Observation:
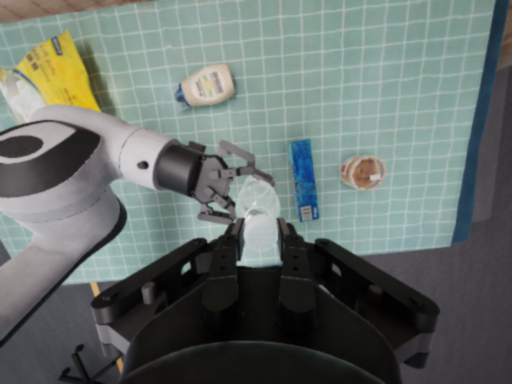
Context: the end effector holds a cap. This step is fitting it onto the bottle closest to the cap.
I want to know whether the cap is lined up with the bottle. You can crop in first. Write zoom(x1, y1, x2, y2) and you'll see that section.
zoom(220, 180, 320, 280)
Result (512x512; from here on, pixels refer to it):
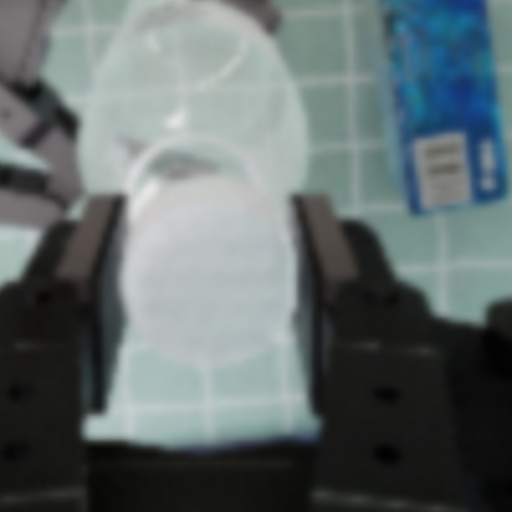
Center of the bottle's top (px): (194, 225)
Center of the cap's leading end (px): (208, 253)
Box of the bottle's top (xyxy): [129, 164, 259, 285]
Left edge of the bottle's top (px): (129, 226)
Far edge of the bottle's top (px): (195, 285)
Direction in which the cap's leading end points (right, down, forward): [0.03, -0.22, 0.98]
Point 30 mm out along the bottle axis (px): (194, 298)
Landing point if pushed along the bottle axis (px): (207, 216)
